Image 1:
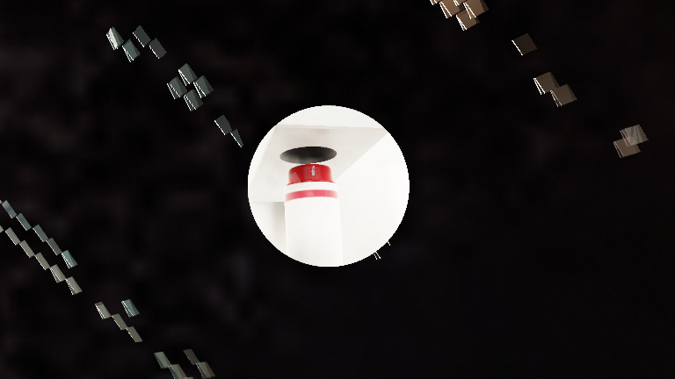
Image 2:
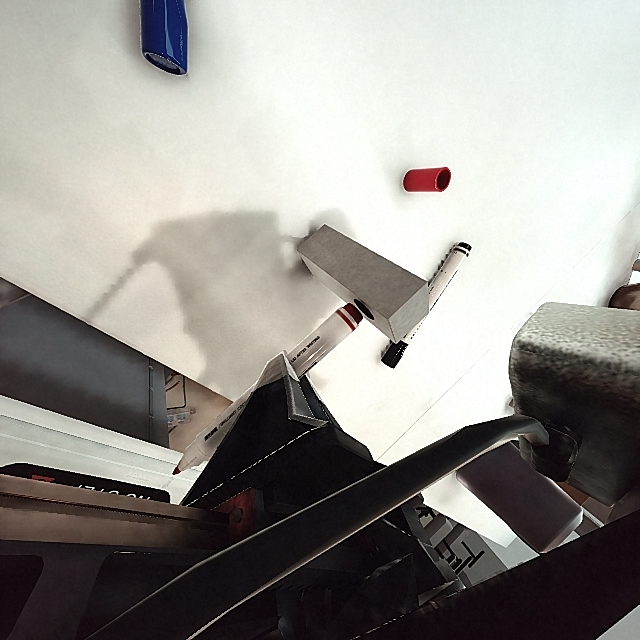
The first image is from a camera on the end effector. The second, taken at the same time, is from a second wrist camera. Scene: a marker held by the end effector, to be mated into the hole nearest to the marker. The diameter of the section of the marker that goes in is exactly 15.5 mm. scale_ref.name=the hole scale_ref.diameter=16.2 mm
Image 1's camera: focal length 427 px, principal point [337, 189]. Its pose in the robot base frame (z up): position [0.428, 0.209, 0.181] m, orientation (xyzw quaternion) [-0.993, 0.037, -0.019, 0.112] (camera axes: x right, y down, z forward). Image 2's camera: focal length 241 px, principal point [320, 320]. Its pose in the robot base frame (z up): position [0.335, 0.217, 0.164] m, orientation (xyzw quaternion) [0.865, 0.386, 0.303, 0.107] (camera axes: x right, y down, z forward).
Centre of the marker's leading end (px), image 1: [310, 168]
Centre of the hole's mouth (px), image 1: [308, 155]
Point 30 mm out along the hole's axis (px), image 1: [315, 262]
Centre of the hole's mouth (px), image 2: [363, 309]
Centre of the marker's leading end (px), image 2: [356, 310]
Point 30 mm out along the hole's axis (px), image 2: [324, 346]
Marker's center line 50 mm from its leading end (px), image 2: [290, 369]
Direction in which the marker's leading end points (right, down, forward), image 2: [0.75, -0.66, 0.04]
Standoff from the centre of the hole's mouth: 2.8 mm
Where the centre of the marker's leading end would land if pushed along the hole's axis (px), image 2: [360, 307]
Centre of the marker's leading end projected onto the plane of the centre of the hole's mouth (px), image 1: [309, 159]

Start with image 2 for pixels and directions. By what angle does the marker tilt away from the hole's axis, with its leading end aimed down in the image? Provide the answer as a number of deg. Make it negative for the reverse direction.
1

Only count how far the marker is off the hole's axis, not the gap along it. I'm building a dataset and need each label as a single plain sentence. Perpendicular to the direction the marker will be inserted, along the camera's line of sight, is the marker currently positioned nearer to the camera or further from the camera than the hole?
It is positioned further from the camera.

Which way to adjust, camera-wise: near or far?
Near.

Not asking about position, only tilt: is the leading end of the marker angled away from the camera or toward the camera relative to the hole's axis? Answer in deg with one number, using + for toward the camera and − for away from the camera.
1

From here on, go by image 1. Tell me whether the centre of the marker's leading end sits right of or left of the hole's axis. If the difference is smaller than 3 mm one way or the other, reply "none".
none
